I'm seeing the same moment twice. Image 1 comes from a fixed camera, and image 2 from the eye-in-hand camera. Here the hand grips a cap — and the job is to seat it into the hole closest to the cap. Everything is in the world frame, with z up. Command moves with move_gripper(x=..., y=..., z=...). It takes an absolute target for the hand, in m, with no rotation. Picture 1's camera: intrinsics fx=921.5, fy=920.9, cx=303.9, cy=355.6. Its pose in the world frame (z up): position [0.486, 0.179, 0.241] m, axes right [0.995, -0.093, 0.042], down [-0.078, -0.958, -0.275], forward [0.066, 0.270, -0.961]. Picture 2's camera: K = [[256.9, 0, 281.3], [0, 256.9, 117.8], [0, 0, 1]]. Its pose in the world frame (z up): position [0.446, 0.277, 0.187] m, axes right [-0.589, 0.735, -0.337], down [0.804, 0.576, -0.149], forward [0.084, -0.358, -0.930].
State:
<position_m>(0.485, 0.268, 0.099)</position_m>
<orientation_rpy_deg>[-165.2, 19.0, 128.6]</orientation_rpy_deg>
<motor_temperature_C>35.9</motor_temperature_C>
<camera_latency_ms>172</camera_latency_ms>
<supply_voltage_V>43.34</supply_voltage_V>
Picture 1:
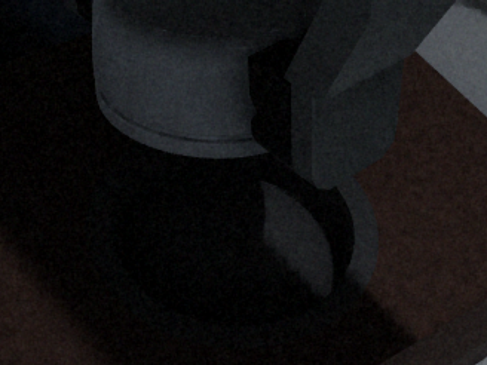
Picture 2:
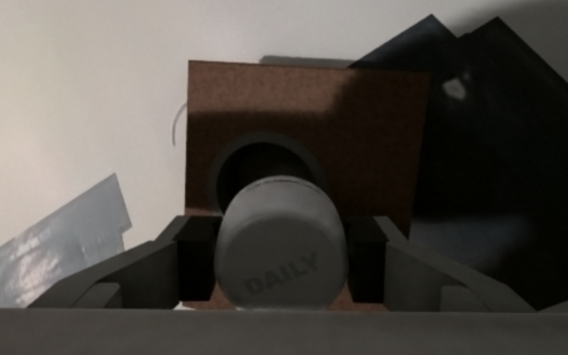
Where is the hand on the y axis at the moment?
0.268
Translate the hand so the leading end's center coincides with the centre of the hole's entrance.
move_gripper(x=0.487, y=0.251, z=0.081)
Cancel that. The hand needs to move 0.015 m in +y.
move_gripper(x=0.485, y=0.283, z=0.099)
